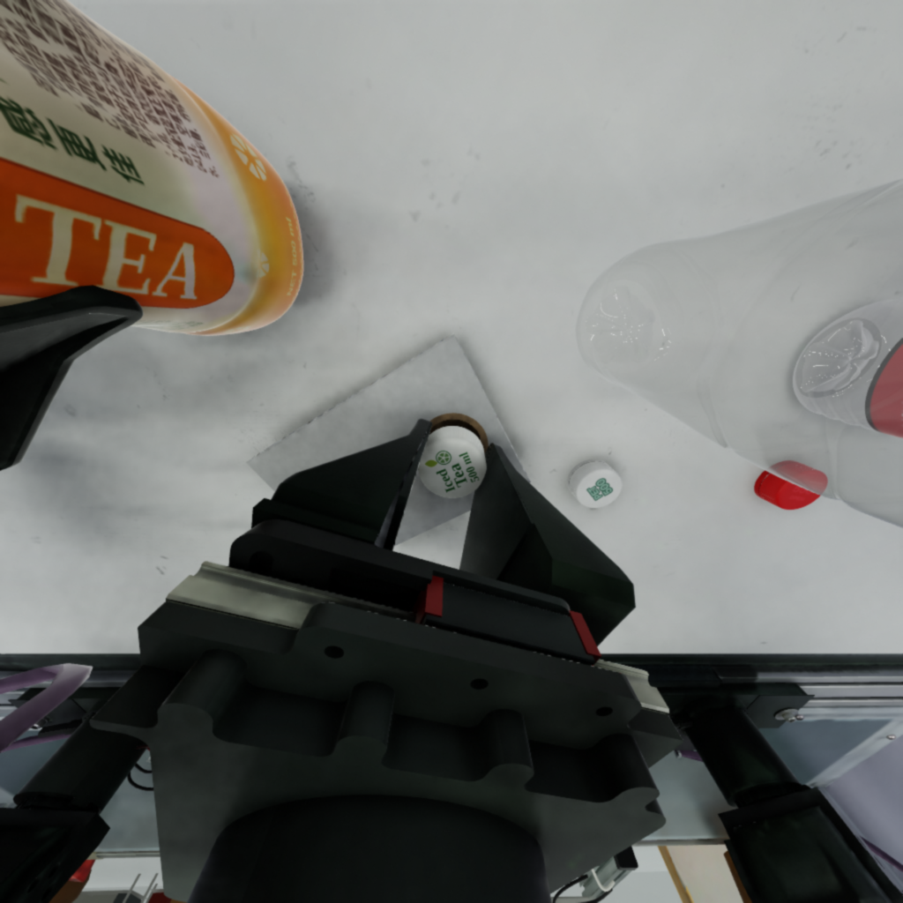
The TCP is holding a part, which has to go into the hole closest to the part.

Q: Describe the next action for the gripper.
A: Shift the part 2 mm away from the camera. Then guide it straight in.
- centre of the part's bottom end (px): (452, 455)
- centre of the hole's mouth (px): (452, 447)
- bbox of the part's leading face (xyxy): [421, 425, 484, 483]
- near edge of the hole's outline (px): (451, 419)
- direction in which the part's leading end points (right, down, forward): [0.01, -0.40, 0.92]
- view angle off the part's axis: 25°
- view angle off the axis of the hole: 23°
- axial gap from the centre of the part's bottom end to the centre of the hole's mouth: 16 mm
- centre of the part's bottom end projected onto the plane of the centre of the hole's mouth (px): (451, 443)
